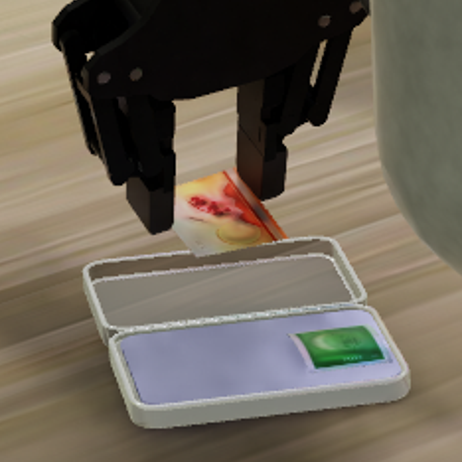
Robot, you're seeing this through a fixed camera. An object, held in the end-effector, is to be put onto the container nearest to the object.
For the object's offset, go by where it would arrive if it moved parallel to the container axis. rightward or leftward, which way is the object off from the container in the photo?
leftward
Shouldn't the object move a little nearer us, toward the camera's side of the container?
Yes
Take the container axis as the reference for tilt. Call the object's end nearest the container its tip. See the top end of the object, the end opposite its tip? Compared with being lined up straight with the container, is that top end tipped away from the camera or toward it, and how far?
Toward the camera, 12.9 degrees.
